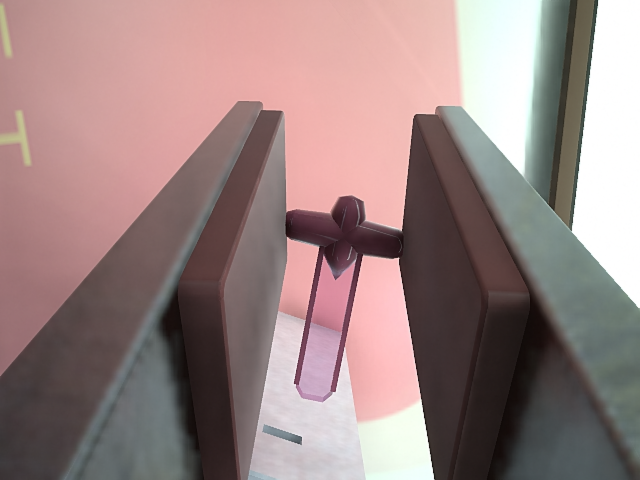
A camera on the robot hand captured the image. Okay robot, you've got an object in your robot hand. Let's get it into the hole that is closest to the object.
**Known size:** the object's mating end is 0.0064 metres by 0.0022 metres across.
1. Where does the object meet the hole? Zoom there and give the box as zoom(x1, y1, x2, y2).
zoom(170, 110, 540, 480)
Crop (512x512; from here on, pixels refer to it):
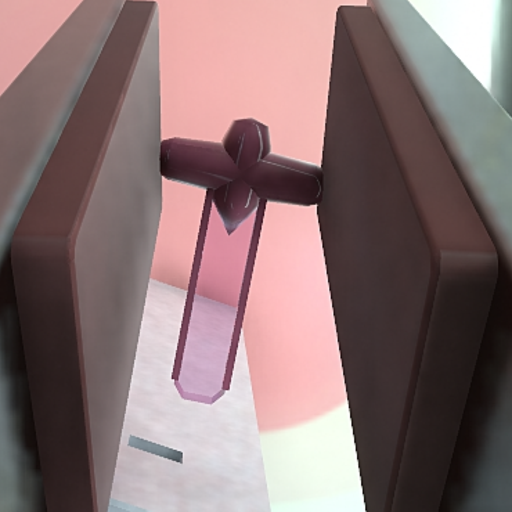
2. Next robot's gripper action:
Tilt the object's rear end 8.9 deg right, pivoting on its leading end. Twist it 3.6 deg counterclockwise, as seen from its rear end. Shift the object 2 mm left and 10 mm away from the camera. Then guide it straight in.
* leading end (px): (197, 398)
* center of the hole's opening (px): (155, 448)
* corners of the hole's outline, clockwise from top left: (130, 434), (182, 452), (182, 463), (127, 445)
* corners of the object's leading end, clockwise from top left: (173, 389), (222, 399), (221, 407), (171, 396)
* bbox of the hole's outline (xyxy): [127, 434, 182, 463]
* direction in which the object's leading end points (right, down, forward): [-0.18, 0.97, 0.14]
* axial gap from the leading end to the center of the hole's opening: 12 mm
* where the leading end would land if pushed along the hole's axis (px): (160, 496)
